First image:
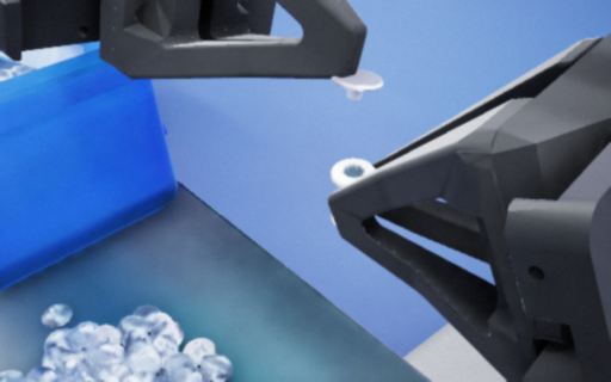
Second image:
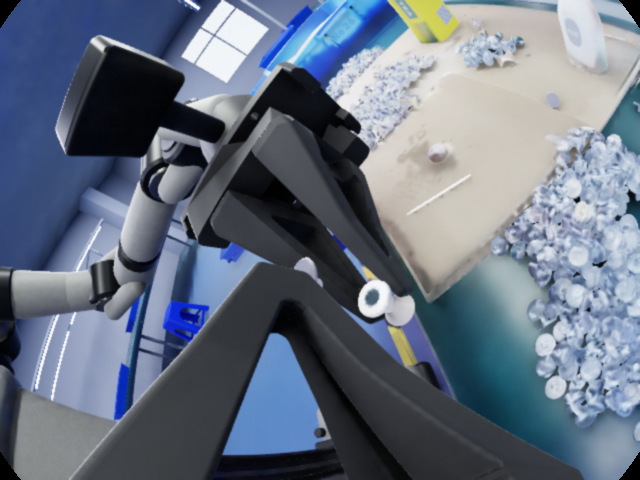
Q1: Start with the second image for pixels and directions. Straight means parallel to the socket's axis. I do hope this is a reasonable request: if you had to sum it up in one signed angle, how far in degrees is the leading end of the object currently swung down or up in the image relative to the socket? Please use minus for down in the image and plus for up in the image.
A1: +10.2°
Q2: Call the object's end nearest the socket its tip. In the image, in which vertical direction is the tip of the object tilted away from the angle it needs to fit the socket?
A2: Up
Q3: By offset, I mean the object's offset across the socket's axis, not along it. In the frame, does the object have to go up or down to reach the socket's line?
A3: It has to go up in the frame.
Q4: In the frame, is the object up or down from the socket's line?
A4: It's down from the line in the frame.
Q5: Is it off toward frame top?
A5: No
